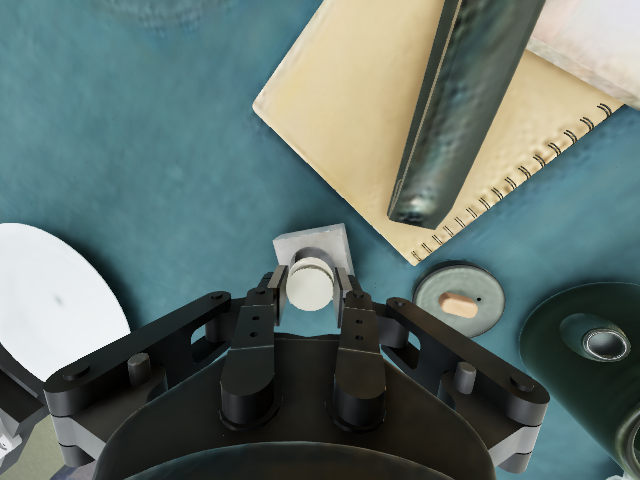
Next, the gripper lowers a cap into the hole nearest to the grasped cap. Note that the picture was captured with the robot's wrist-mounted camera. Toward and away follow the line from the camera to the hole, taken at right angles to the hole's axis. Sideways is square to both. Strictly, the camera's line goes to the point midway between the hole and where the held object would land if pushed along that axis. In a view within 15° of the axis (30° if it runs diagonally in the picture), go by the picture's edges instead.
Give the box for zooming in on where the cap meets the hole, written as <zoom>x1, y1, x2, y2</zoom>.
<zoom>270, 230, 370, 330</zoom>
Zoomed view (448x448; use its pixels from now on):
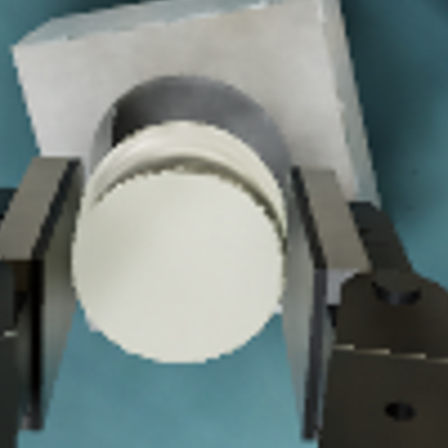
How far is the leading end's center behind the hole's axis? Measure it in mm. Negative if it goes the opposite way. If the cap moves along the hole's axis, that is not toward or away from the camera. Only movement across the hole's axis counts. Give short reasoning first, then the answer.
Leading end at (182, 213), hole at (190, 174)
Gap along the axis ≈ 6.1 mm
Pushed straight in, it lands at (191, 197)
Its miss has a component of 19.4 px away from the viewer
Scale that way ≈ 5.62 px/mm
Offset = 19.4 / 5.62 = 3.5 mm
=> 3.5
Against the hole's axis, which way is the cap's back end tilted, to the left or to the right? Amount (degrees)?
Right, 10°
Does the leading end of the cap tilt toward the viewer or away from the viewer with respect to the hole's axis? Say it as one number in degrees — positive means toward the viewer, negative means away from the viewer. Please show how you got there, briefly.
Leading end at (182, 213)
10 mm back along its center line: (181, 241)
If it were straight, that would be at (166, 242)
The difference has a component of 8.1 px toward the viewer
At about 6.04 px/mm, that's 8.1 / 6.04 = 1.3 mm
Its back end leans asin(1.3 / 10) = 7° that way, so its leading end points away from the viewer
=> -7
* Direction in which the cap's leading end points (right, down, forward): [-0.02, -0.25, 0.97]
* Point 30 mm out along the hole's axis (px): (138, 262)
